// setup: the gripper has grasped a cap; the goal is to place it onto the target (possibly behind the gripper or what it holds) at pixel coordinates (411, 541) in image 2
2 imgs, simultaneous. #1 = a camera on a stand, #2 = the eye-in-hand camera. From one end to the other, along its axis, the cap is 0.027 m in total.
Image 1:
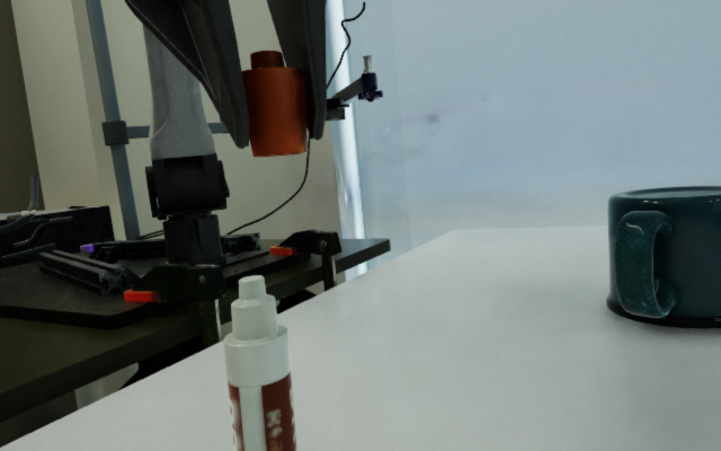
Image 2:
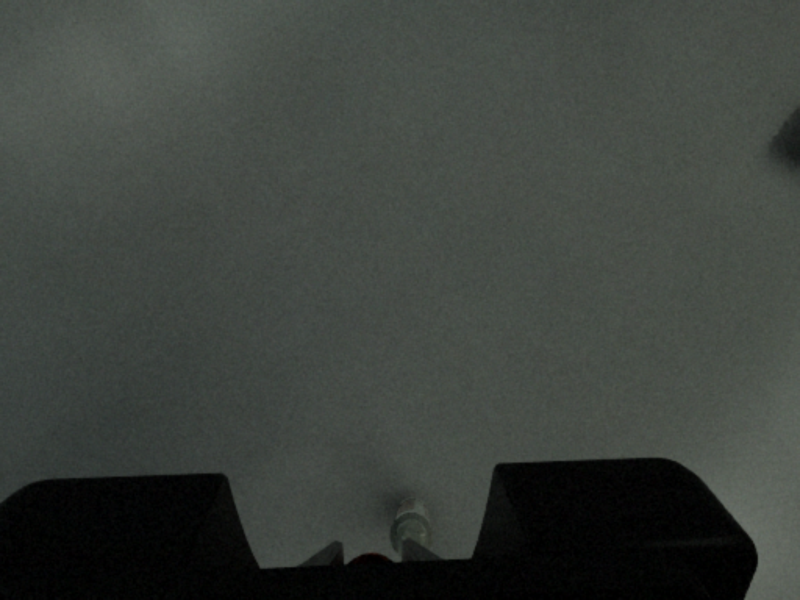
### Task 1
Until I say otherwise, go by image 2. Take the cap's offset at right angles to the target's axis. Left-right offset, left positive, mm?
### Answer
12 mm

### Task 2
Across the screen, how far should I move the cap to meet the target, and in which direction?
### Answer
12 mm to the right

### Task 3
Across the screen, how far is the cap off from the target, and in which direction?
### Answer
12 mm to the left

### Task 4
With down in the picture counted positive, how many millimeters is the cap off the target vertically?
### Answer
6 mm

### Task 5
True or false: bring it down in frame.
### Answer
False
